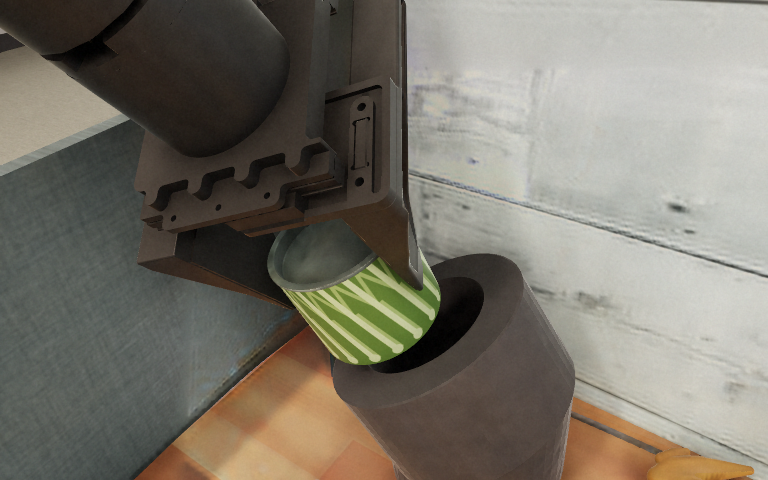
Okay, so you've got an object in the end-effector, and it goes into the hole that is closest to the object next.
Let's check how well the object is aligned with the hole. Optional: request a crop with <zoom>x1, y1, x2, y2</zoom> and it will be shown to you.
<zoom>250, 180, 520, 450</zoom>
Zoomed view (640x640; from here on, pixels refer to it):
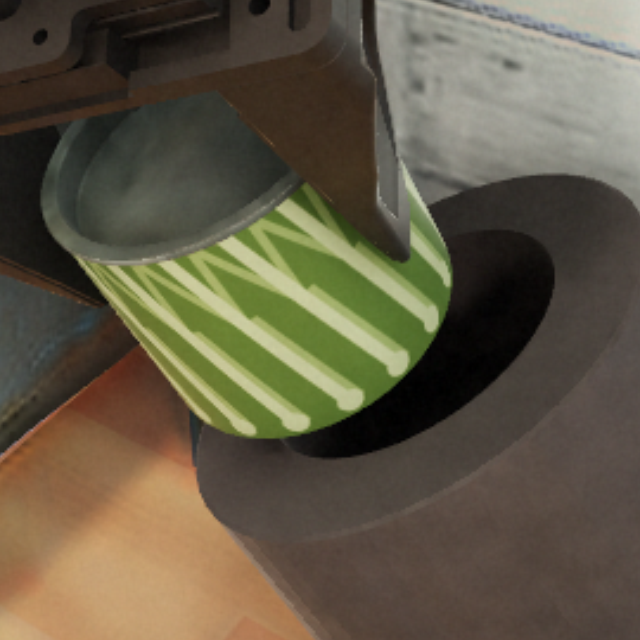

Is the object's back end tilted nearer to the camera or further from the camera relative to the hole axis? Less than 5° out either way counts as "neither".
nearer

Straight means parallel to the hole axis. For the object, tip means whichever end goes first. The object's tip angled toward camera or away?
away

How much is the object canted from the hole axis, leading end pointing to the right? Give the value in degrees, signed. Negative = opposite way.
-3

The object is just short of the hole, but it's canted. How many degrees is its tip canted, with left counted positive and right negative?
+3°

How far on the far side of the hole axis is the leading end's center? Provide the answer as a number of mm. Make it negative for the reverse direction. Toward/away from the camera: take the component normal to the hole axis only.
9.2

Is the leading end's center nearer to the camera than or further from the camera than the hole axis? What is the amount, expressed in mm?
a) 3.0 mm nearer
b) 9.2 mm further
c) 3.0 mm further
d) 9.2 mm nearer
b

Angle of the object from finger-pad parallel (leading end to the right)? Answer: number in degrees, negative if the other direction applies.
0

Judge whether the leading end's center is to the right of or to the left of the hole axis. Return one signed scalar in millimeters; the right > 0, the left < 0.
-14.3

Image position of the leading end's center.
(309, 312)

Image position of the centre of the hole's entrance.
(408, 336)

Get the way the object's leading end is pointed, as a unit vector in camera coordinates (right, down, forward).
[0.40, 0.70, 0.59]

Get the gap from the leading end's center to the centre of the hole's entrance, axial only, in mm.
14.0

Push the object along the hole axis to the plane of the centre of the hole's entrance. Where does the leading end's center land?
(343, 358)

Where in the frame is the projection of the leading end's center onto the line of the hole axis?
(375, 288)
